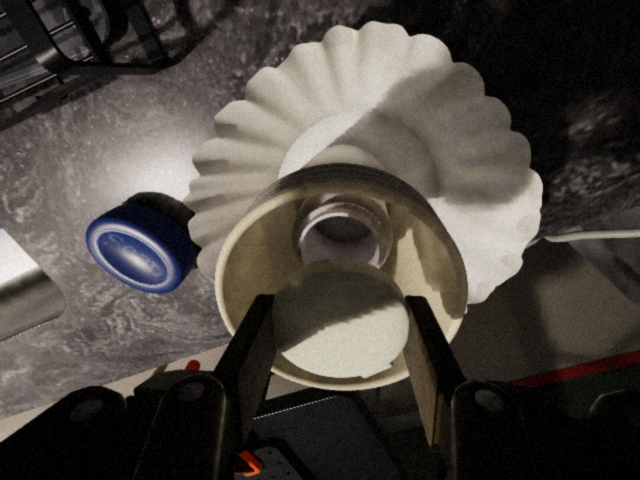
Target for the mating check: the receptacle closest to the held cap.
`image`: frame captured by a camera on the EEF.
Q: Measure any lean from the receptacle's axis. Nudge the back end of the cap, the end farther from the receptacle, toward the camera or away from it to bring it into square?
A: Toward the camera
